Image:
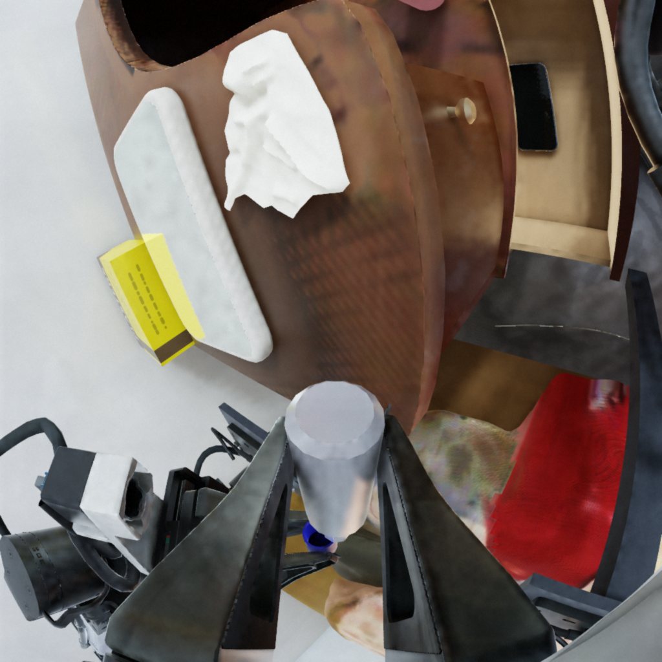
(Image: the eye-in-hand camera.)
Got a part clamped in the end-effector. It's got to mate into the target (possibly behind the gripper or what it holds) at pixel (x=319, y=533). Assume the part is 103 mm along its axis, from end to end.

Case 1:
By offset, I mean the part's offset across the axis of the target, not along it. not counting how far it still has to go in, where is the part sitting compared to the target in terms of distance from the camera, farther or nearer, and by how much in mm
nearer, 1 mm
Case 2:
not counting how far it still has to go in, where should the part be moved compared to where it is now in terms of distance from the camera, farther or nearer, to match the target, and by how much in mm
farther, 1 mm
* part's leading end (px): (336, 530)
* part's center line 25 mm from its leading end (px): (336, 514)
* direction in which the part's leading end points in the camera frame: [0.02, 0.77, 0.63]
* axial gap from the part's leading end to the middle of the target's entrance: 5 mm
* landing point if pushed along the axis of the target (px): (336, 533)
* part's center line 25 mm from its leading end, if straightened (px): (336, 514)
